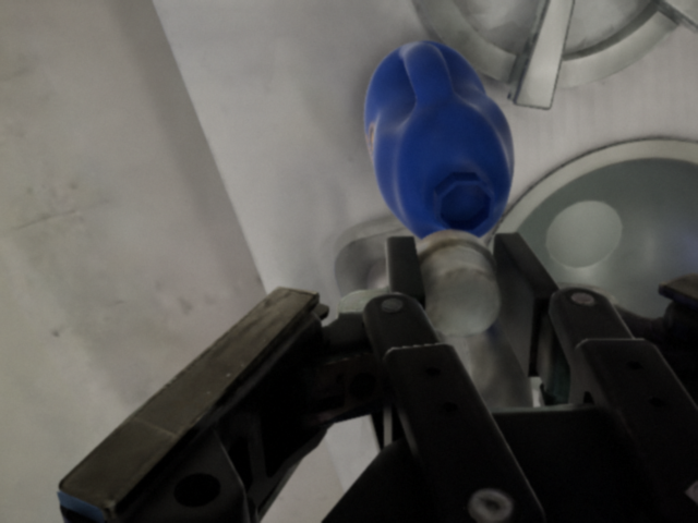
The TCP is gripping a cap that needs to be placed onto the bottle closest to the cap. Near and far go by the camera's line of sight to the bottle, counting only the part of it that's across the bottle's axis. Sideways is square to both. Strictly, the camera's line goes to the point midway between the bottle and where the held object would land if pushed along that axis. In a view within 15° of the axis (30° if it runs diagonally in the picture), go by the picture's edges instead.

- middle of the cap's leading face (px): (449, 270)
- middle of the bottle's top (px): (465, 208)
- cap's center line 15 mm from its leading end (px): (457, 291)
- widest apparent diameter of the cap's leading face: 89 px
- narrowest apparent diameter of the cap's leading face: 81 px
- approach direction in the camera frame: [-0.03, -0.46, 0.89]
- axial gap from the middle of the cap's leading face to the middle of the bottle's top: 31 mm
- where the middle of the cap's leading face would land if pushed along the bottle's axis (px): (432, 224)
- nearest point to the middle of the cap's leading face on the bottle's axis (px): (487, 251)

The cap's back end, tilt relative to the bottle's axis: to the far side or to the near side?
near side

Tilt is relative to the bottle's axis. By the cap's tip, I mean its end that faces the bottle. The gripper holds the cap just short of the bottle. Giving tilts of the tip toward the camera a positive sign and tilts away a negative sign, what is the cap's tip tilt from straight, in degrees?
-8°

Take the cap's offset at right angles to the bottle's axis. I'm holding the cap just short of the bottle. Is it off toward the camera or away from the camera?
It's off away from the camera.

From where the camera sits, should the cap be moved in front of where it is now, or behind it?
in front
